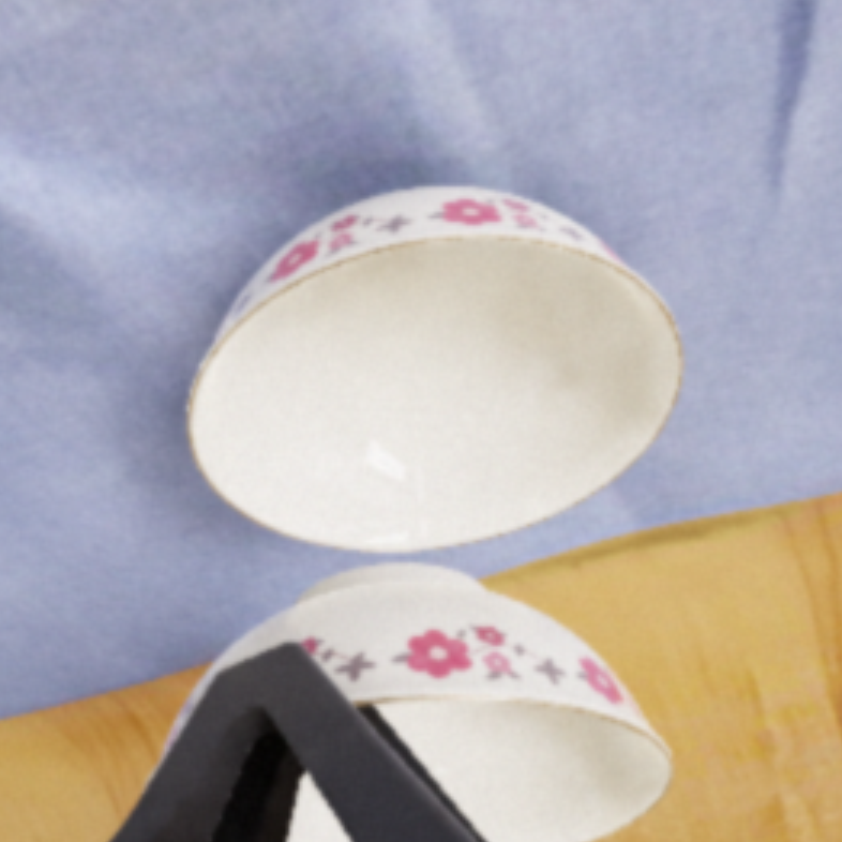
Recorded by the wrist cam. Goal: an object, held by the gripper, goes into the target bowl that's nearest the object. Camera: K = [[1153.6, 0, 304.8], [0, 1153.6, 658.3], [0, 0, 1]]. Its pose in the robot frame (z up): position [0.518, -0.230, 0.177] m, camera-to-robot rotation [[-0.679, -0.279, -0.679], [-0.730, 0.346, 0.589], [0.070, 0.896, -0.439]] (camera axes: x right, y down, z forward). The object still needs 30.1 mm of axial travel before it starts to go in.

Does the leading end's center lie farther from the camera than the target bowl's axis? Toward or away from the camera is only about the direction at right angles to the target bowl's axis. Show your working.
Leading end at (390, 615), target bowl at (432, 423)
Gap along the axis ≈ 30.1 mm
Pushed straight in, it lands at (374, 483)
Its miss has a component of 51.5 px farther from the camera
Scale that way ≈ 3.04 px/mm
Offset = 51.5 / 3.04 = 16.9 mm
=> yes
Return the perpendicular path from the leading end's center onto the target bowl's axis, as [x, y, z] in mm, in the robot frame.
[7.0, -19.9, 0.0]
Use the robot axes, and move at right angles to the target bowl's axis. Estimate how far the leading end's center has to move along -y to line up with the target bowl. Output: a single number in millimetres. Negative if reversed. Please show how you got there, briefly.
Move right ≈ 12.5 mm, along [-0.56, -0.83, 0.00]
Move farther from the camera ≈ -17.0 mm, along [-0.83, 0.56, 0.00]
y: 12.5 × -0.83 + -17.0 × 0.56 = -19.9 mm
=> +19.9
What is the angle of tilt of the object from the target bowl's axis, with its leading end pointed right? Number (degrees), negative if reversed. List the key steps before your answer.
Leading end at (390, 615)
20 mm back along its center line: (397, 712)
If it were straight, that would be at (401, 712)
The difference has a component of 3.7 px left
At about 5.52 px/mm, that's 3.7 / 5.52 = 0.7 mm
Its tail end leans asin(0.7 / 20) = 2° that way, so its leading end points right
=> +2
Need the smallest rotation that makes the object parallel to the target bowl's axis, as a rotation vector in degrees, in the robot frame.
[1, -2, 0]
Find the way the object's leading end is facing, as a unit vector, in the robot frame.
[-0.03, -0.02, -1.00]
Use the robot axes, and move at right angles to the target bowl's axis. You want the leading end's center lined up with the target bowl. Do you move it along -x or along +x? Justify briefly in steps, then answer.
Move right ≈ 12.5 mm, along [-0.56, -0.83, 0.00]
Move farther from the camera ≈ -17.0 mm, along [-0.83, 0.56, 0.00]
x: 12.5 × -0.56 + -17.0 × -0.83 = 7.1 mm
=> +x
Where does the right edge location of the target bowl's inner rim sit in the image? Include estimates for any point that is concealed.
(673, 386)
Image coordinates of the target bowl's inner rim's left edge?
(201, 458)
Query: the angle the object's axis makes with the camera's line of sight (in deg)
62
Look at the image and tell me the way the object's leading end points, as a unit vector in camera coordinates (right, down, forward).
[-0.03, -0.89, 0.45]
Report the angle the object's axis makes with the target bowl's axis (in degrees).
2
